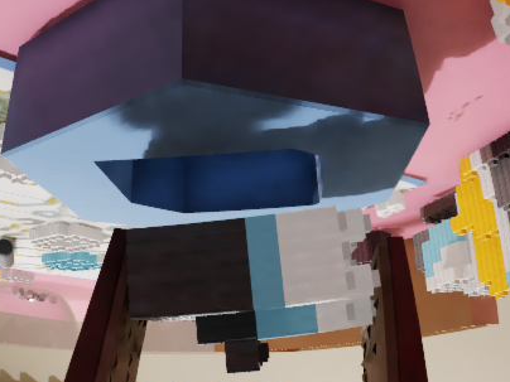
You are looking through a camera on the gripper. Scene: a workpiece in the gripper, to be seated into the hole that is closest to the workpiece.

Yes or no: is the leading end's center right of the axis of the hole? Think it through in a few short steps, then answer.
Leading end at (254, 233), hole at (220, 187)
Gap along the axis ≈ 12.1 mm
Pushed straight in, it lands at (252, 182)
Its miss has a component of 31.6 px right
Scale that way ≈ 4.36 px/mm
Offset = 31.6 / 4.36 = 7.2 mm
Final answer: Yes

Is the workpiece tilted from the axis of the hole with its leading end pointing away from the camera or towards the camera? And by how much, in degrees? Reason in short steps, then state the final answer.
If it were straight, the workpiece would be seen about 77° from end-on
It's seen about 80° from end-on
Its rear end leans 80 - 77 = 3° away from the camera, so its leading end points towards the camera
Final answer: Towards, 3°

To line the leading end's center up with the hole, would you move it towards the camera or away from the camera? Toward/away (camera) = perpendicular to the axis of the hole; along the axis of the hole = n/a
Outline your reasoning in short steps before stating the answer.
Leading end at (254, 233), hole at (220, 187)
Gap along the axis ≈ 12.1 mm
Pushed straight in, it lands at (252, 182)
Its miss has a component of 3.7 px towards the camera
Scale that way ≈ 1.39 px/mm
Offset = 3.7 / 1.39 = 2.7 mm
Final answer: Away

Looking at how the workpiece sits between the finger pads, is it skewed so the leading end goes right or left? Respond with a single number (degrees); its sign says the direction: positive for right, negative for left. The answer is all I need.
-8

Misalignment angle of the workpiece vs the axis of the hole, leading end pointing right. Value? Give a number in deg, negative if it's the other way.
-4

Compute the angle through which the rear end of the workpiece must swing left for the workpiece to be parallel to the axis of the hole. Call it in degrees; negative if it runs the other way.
+4

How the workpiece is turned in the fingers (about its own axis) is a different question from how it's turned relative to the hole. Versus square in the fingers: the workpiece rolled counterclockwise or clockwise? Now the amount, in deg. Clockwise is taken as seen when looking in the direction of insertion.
Counterclockwise, 1°
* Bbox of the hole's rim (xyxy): [94, 149, 326, 213]
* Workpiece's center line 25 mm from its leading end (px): (265, 346)
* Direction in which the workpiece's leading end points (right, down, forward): [-0.07, -0.89, 0.45]
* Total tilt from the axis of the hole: 5°
